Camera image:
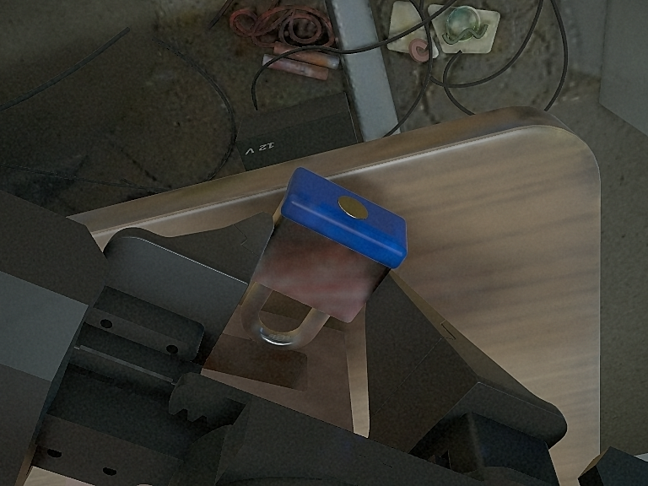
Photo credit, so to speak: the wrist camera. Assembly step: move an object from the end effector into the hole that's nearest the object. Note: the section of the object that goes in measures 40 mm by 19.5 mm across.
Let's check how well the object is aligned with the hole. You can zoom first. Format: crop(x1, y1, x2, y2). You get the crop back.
crop(140, 60, 500, 420)
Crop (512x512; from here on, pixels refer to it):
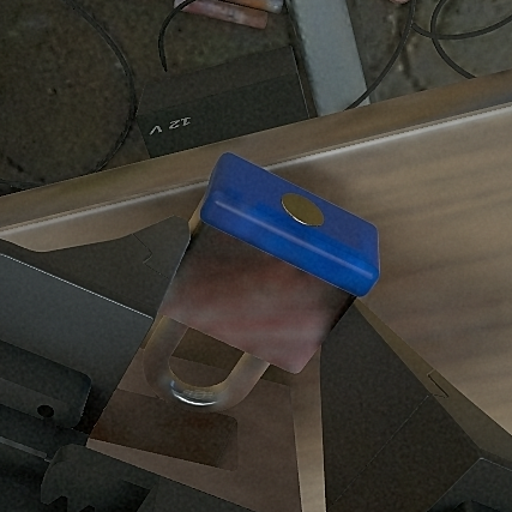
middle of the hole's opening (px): [164, 426]
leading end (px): [175, 402]
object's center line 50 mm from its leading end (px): [260, 273]
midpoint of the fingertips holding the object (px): [266, 271]
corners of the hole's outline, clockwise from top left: [93, 382], [237, 417], [238, 472], [81, 436]
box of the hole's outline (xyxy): [81, 382, 238, 472]
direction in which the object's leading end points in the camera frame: [-0.46, 0.71, 0.54]
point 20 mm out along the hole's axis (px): [185, 370]
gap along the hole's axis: 4.9 mm
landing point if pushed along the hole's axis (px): [170, 416]
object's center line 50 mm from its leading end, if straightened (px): [234, 250]
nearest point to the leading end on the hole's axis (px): [169, 413]
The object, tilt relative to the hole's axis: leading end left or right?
left
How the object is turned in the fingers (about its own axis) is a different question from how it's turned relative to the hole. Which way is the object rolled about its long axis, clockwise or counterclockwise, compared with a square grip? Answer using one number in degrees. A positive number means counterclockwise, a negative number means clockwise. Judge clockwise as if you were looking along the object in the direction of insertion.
-2
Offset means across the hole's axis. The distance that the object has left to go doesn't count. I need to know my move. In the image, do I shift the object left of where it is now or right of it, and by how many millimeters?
Left of it, 0.7 mm
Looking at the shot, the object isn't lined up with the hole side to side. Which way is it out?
Right
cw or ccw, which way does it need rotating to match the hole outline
ccw
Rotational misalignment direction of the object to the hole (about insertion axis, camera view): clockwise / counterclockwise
clockwise
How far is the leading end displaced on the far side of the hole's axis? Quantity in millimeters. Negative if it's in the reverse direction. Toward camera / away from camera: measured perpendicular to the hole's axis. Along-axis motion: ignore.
+4.9
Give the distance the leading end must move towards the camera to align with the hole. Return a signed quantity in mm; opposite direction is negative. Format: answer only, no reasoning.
+4.9
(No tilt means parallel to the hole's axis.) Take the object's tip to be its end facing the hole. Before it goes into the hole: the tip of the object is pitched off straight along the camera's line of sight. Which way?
Away from the lens
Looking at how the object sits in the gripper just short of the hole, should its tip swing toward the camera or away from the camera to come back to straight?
Its tip should swing 5° toward the camera.
